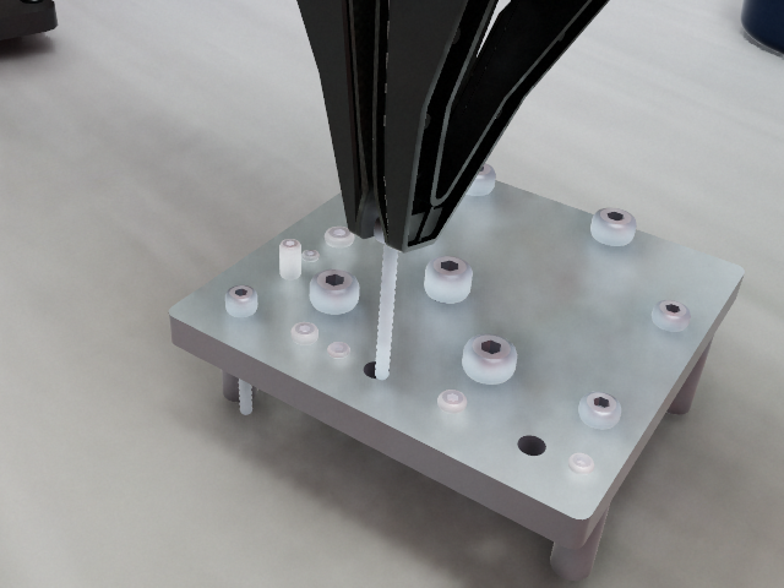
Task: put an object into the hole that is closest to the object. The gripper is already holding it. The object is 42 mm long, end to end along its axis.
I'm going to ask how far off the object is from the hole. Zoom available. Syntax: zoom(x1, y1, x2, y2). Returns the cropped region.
zoom(260, 230, 470, 440)
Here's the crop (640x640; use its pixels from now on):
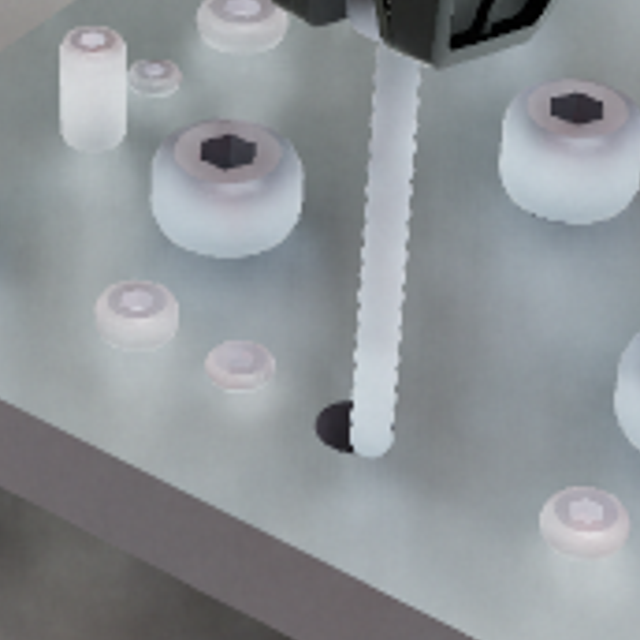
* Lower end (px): (370, 445)
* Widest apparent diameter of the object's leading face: 44 px
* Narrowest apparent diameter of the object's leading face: 28 px
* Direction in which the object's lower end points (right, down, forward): [-0.06, 0.82, 0.57]
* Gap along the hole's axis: 0.16 cm
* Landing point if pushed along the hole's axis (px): (369, 461)
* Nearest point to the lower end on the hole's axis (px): (355, 410)
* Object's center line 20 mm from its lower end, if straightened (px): (384, 229)
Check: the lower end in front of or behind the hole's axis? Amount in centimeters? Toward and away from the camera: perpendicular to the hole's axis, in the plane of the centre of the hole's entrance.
0.39 cm in front
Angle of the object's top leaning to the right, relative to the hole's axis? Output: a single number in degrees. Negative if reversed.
0
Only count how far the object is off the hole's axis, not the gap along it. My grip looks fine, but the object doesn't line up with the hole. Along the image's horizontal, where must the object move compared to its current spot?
To the left of it.
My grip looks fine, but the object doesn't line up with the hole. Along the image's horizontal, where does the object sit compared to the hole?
To the right of it.
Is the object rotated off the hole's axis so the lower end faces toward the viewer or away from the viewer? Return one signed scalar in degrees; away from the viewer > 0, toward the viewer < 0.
-1
